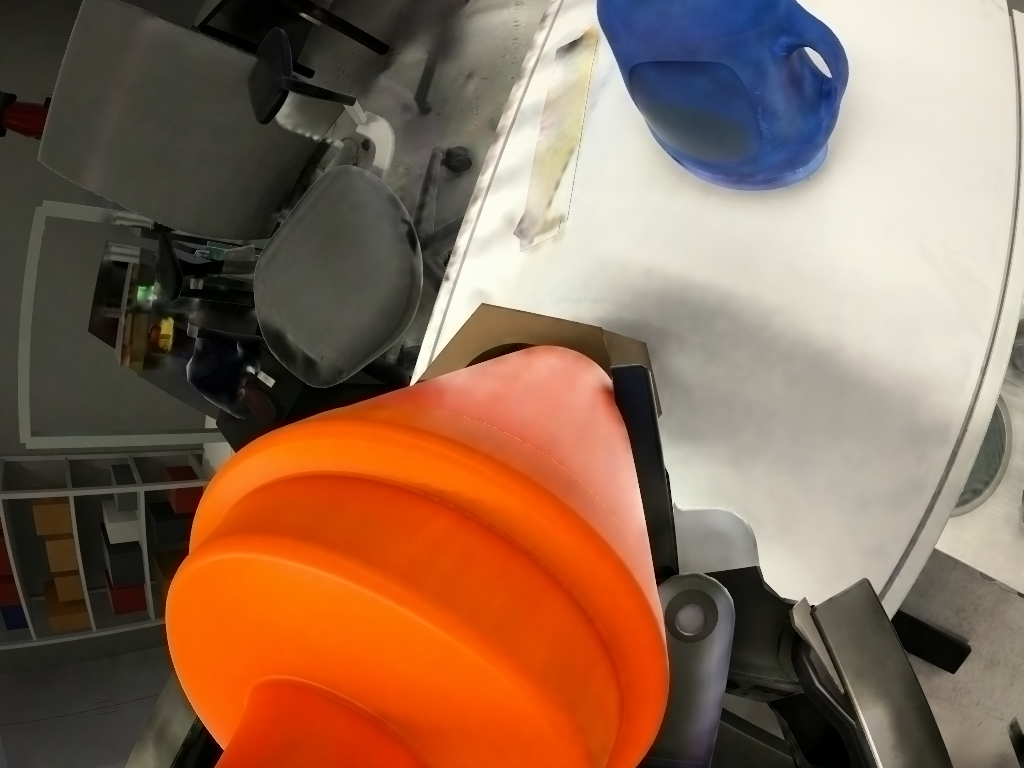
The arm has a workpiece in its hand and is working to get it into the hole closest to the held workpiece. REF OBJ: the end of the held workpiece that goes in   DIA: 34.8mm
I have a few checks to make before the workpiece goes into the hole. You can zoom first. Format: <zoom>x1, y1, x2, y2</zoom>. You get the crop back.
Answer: <zoom>350, 250, 800, 700</zoom>
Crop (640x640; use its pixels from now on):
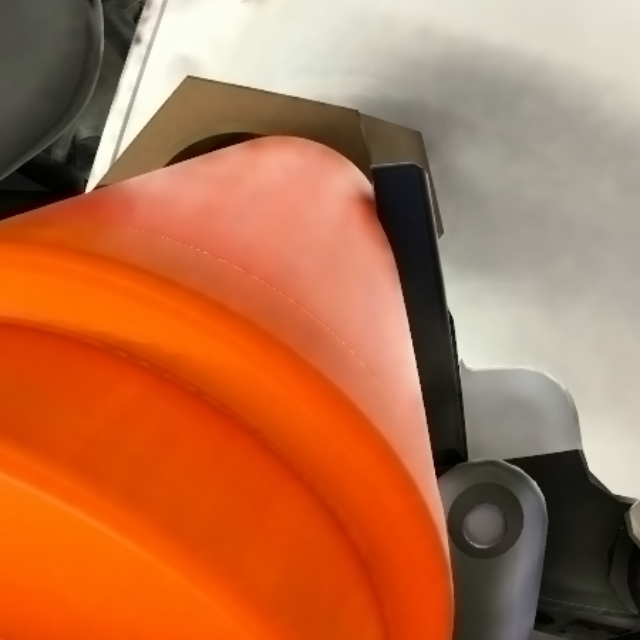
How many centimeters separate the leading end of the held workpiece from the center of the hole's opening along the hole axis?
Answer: Hard to tell when looking along the axis: roughly 0 to 1.2 cm. A look from the side would help.
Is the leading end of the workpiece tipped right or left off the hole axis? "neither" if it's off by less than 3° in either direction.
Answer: neither
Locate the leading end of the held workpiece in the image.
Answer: [282, 242]
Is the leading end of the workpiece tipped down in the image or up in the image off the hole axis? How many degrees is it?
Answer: up, 1°
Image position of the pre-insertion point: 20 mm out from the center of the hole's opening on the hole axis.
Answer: [217, 263]
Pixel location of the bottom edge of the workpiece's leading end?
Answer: [280, 342]
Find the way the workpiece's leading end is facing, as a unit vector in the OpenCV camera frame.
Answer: [0.19, -0.12, 0.97]
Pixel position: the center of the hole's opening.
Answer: [240, 239]
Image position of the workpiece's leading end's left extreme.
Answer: [179, 238]
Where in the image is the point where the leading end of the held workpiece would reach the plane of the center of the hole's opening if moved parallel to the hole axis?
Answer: [286, 235]
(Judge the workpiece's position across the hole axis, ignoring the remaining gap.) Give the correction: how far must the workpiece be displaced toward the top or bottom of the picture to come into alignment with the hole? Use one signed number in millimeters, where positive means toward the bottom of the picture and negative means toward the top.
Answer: +1 mm
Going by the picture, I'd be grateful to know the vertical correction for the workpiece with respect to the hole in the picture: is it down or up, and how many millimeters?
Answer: Down, 1 mm
